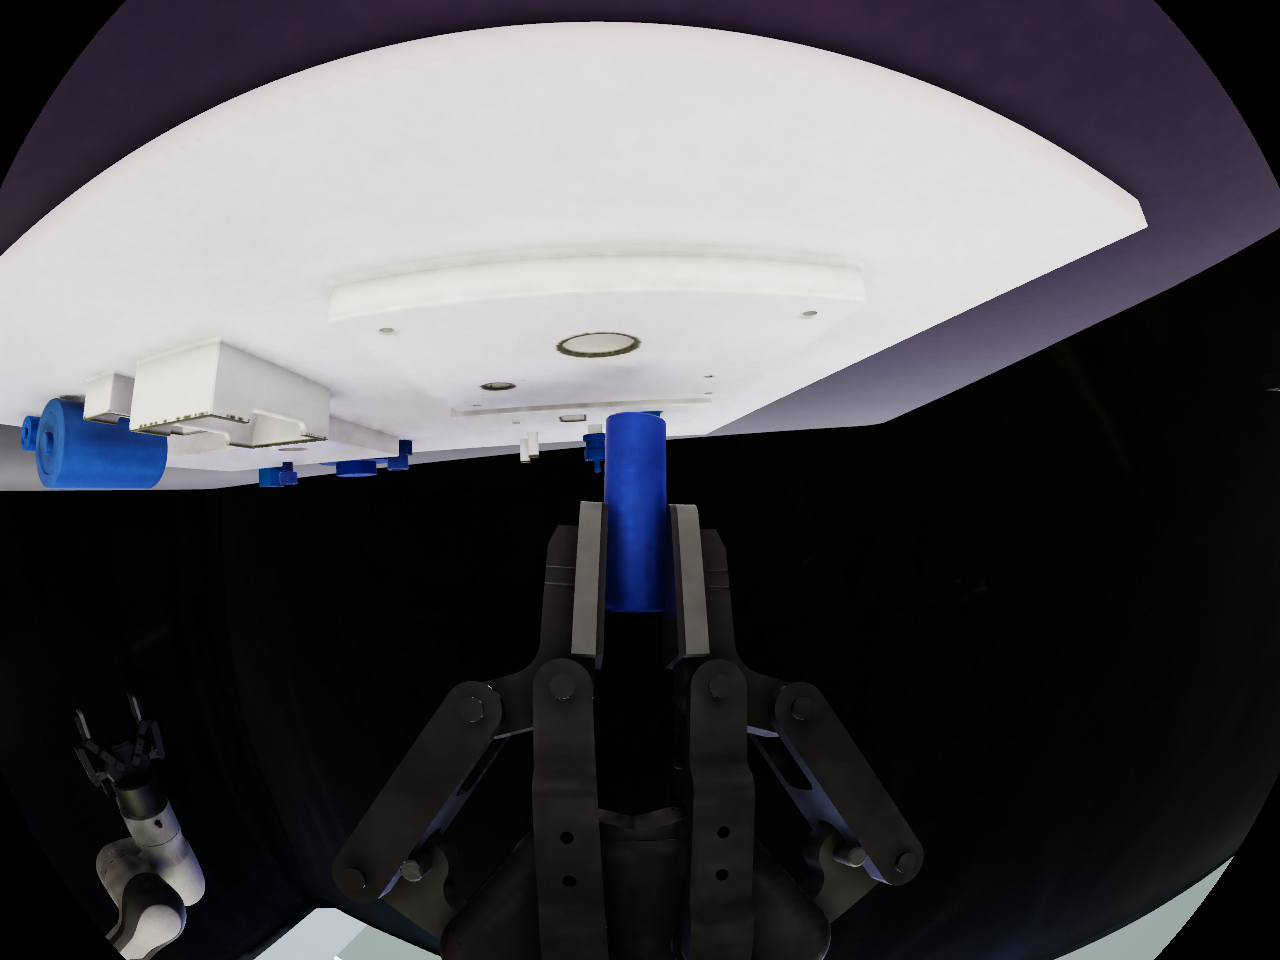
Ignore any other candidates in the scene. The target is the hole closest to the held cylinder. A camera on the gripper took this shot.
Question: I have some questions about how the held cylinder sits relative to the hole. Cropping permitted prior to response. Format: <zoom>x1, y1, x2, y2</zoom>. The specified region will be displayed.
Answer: <zoom>420, 210, 890, 680</zoom>
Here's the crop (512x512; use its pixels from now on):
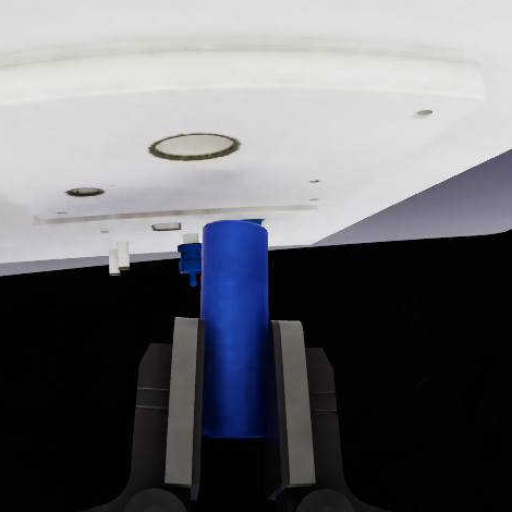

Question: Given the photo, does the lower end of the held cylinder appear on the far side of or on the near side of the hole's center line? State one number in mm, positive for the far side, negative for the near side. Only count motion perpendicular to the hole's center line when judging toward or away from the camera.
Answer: 10

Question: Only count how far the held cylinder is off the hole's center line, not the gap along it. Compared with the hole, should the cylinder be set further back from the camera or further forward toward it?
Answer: Further forward

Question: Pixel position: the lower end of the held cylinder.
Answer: (235, 228)

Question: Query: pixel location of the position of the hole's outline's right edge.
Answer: (234, 145)

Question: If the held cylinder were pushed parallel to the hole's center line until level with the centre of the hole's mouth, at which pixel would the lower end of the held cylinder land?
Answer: (230, 158)

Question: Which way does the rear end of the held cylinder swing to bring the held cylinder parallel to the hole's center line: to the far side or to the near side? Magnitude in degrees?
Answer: Far side, 9 degrees

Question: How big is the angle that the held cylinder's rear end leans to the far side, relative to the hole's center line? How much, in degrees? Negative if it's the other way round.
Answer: -9

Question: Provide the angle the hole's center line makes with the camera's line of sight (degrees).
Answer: 73 degrees

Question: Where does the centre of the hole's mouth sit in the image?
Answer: (194, 148)

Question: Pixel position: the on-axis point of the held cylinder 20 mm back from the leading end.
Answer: (234, 310)

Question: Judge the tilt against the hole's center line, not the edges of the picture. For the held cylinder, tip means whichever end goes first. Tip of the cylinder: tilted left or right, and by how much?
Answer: Right by 4°

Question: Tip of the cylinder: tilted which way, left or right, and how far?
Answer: 4° to the right

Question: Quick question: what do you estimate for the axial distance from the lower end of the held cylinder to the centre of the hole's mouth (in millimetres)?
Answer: 17 mm

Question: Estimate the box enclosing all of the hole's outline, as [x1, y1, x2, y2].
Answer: [155, 135, 234, 159]
